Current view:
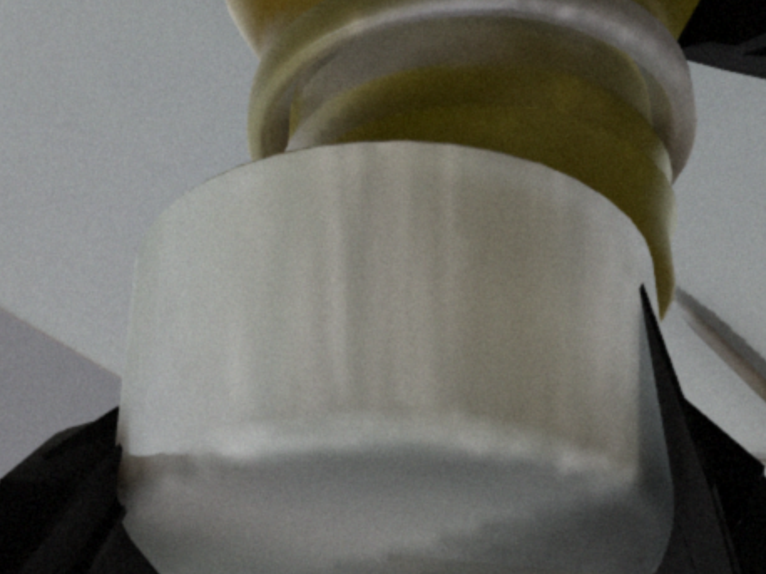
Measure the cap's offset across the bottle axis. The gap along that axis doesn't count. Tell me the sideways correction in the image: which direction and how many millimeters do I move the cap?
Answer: Right, 6.0 mm
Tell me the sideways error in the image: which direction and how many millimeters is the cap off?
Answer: Left, 6.0 mm
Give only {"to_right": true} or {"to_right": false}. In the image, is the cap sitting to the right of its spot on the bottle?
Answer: {"to_right": false}
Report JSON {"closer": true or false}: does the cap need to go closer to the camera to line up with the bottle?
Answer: {"closer": false}
